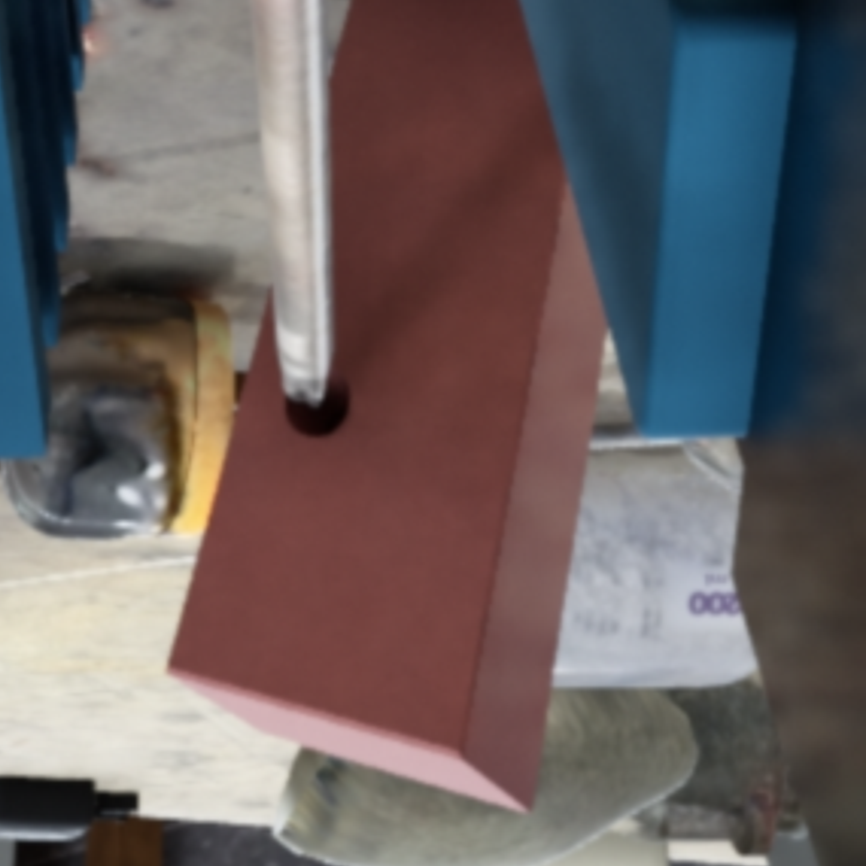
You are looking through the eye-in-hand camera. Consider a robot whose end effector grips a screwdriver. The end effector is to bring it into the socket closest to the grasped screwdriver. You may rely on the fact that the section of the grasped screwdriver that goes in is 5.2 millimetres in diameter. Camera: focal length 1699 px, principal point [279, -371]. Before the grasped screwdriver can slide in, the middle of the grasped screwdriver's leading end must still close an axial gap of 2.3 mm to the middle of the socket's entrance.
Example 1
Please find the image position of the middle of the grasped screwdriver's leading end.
[308, 396]
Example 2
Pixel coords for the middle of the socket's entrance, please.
[317, 400]
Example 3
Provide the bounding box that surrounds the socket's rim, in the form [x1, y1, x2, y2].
[284, 364, 350, 437]
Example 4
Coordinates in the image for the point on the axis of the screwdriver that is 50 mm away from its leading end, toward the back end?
[298, 164]
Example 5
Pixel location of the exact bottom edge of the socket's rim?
[318, 438]
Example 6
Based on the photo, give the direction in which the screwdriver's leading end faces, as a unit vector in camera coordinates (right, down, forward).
[0.03, 0.69, 0.72]
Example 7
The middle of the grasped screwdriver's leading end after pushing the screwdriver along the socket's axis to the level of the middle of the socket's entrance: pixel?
[315, 403]
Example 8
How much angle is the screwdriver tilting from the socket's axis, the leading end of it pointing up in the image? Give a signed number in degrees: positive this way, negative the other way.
-1
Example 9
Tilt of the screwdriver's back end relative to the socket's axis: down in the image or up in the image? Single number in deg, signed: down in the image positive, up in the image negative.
-1
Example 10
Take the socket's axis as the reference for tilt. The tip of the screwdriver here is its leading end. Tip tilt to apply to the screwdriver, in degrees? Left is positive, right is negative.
-17°
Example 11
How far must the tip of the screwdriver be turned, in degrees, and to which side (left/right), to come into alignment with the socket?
17 degrees, right
